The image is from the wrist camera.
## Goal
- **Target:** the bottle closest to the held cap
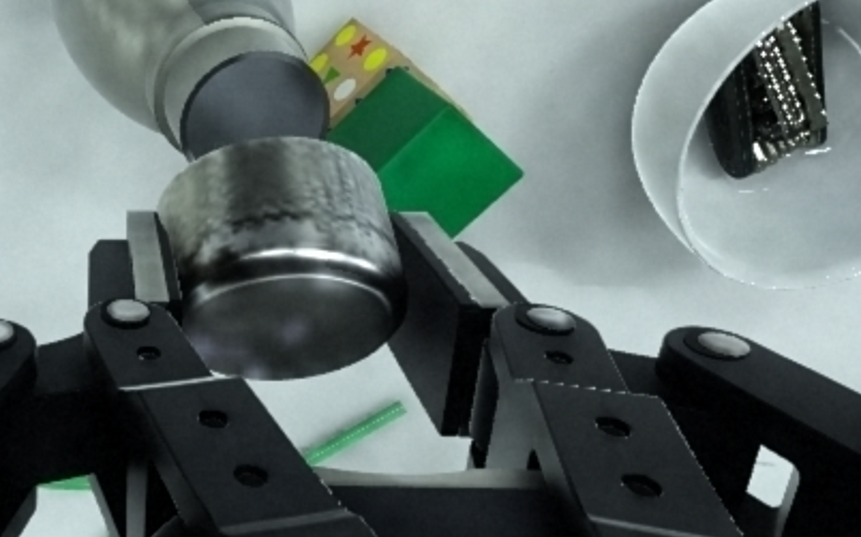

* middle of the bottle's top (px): (255, 123)
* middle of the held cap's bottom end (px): (265, 205)
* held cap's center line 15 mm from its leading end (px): (276, 273)
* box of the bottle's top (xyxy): [180, 50, 329, 191]
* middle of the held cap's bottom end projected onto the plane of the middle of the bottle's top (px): (222, 138)
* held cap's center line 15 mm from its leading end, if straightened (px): (291, 245)
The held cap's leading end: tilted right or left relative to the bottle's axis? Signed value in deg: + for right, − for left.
5
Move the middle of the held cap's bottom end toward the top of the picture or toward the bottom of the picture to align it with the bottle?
up
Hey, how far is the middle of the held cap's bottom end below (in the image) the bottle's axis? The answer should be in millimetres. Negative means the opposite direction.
3.1
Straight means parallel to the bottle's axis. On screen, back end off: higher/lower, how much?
Lower, 24°
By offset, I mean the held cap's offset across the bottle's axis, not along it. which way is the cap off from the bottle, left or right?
left
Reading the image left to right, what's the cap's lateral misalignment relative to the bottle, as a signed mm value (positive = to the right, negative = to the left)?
-6.7 mm
